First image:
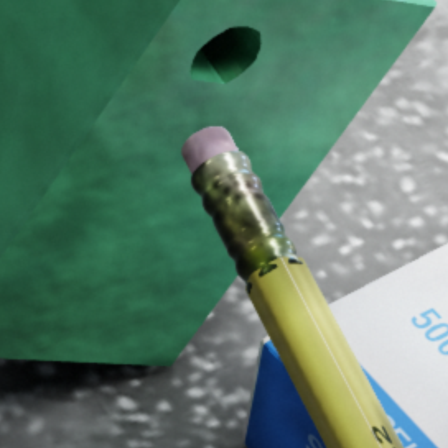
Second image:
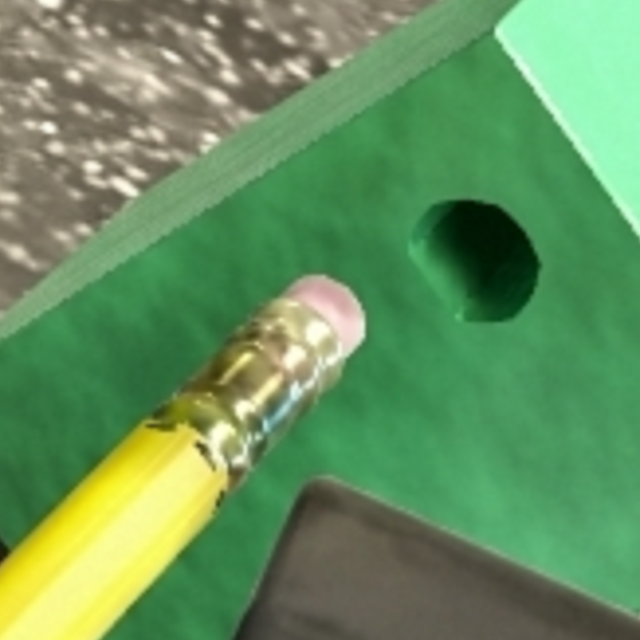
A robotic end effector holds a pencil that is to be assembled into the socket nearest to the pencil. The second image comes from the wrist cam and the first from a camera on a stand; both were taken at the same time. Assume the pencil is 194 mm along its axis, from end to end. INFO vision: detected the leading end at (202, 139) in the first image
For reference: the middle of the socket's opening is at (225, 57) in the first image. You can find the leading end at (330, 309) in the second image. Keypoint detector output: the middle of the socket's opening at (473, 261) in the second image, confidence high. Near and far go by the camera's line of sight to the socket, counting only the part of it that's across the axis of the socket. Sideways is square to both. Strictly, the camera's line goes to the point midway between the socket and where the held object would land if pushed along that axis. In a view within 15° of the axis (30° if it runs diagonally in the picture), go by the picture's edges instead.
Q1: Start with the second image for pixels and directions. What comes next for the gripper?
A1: Swing the pencil's rear end 9° to the near side, pivoting on its leading end. Shift the pencil 5 mm right and 6 mm to the near side. Then slide it straight in.
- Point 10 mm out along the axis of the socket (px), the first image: (266, 113)
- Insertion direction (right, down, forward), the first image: [-0.50, -0.66, 0.55]
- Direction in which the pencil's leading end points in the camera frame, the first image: [-0.44, -0.77, 0.46]
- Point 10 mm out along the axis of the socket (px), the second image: (417, 323)
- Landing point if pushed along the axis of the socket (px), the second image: (372, 266)
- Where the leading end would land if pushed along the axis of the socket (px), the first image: (174, 98)

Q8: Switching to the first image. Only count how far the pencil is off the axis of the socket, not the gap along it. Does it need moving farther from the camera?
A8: No.
